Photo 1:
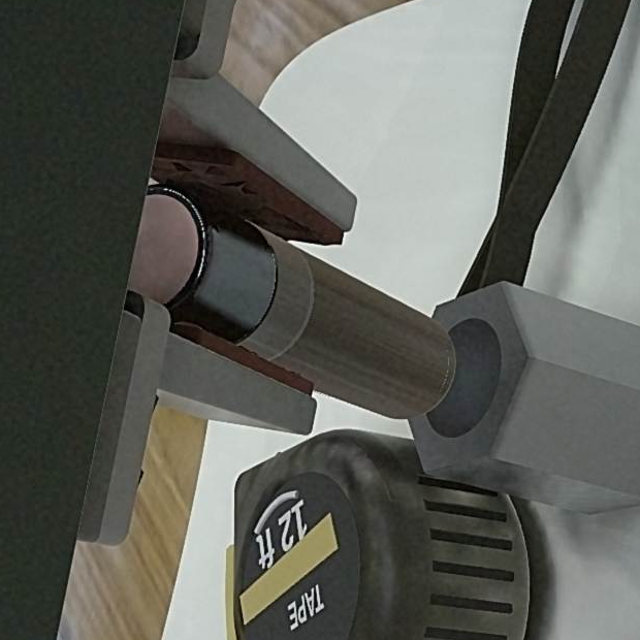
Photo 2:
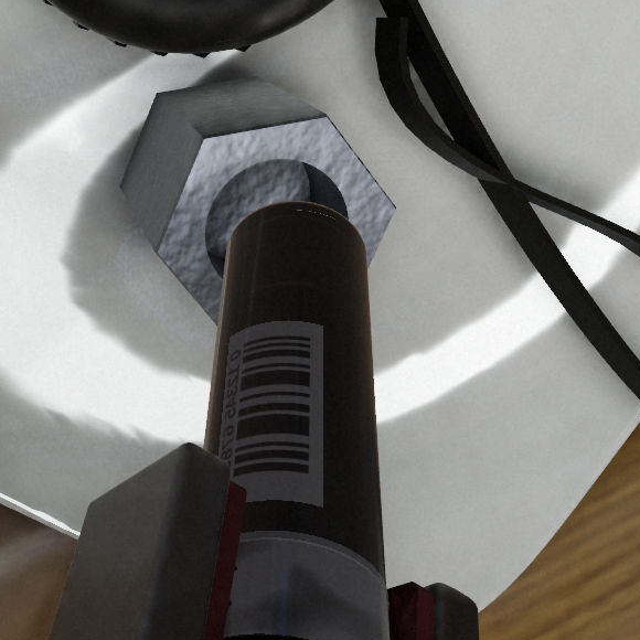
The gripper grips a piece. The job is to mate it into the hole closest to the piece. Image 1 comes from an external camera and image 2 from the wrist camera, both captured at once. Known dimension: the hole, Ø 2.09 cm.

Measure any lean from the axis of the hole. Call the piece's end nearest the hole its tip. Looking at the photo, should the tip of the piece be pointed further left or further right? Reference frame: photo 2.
It should be pointed further left.

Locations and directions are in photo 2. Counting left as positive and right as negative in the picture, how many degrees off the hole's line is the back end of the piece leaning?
15.3°

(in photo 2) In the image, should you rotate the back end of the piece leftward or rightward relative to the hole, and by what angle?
Rightward, 15.3°

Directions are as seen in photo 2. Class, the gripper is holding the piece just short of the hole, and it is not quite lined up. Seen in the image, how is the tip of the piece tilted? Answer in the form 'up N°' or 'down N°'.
up 22.9°

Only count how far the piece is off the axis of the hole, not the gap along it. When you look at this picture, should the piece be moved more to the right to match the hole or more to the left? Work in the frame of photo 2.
right

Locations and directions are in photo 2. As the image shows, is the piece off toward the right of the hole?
No

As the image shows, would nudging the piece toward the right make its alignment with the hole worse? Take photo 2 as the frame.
No
